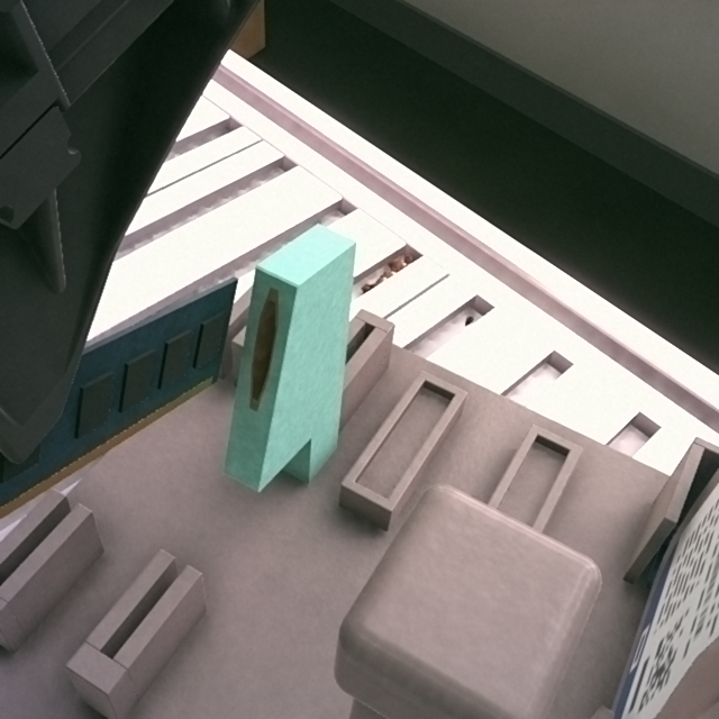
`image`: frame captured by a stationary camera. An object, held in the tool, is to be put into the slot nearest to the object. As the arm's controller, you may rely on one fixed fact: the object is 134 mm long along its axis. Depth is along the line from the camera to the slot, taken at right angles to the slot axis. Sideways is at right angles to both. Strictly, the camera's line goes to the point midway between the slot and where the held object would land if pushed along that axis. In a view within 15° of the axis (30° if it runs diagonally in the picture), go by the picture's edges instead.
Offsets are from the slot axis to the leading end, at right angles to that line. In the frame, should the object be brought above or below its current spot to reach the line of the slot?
Below
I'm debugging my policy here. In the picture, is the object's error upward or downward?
Upward
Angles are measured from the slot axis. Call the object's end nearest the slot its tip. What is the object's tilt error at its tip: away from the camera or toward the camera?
The tip is off by 4.7° away from the camera.
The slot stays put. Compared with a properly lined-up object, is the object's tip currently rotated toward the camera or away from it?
The tip is rotated 4.7° away from the camera.
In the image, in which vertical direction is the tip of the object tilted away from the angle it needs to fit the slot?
Down
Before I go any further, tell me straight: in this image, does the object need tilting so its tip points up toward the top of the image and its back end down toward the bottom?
Yes
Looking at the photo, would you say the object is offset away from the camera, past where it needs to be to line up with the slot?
Yes
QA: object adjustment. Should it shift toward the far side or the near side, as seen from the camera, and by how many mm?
Near side, 3 mm
